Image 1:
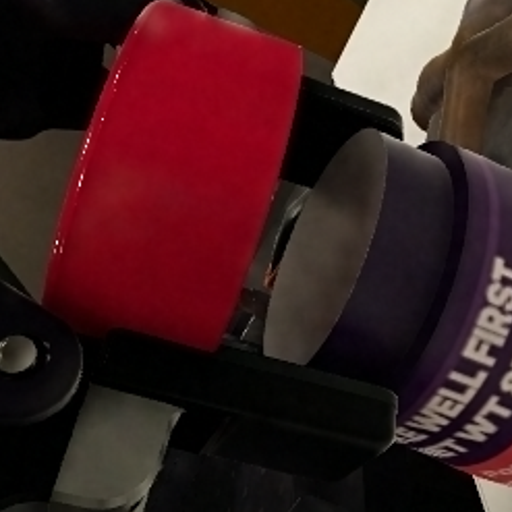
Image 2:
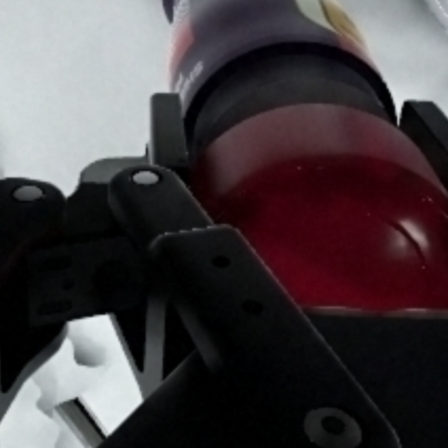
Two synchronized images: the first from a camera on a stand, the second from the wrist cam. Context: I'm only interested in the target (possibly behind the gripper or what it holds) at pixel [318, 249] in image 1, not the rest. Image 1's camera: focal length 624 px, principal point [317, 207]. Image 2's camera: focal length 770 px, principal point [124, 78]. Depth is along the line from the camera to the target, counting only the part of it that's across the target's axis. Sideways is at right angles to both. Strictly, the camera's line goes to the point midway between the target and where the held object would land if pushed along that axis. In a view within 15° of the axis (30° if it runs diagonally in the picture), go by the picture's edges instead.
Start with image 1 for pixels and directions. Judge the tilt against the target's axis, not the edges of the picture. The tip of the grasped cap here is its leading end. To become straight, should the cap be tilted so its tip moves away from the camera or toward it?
It should be tilted so its tip moves away from the camera.

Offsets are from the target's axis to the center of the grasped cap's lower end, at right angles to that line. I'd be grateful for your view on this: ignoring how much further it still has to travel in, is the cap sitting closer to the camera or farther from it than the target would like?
closer

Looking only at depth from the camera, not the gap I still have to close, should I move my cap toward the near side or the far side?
Toward the far side.

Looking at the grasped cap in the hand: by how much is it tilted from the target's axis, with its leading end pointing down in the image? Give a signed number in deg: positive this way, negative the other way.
-5

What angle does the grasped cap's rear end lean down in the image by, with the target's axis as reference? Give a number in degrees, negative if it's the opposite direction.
5
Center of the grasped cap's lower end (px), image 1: [243, 211]
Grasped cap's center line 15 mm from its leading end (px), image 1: [143, 180]
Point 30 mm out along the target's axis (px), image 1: [135, 177]
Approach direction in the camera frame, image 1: [0.89, 0.37, 0.25]
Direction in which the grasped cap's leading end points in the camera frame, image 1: [0.93, 0.30, 0.21]
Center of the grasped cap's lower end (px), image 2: [305, 222]
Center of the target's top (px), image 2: [298, 168]
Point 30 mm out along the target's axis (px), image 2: [332, 265]
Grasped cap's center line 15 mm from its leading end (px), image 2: [320, 269]
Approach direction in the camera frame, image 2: [0.00, -0.45, 0.89]
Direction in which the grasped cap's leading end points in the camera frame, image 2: [0.04, -0.37, 0.93]
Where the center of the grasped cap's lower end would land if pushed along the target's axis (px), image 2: [291, 181]
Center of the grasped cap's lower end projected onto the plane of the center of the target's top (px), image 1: [326, 245]

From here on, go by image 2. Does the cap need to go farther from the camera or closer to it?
Closer to the camera, by 2.6 mm.
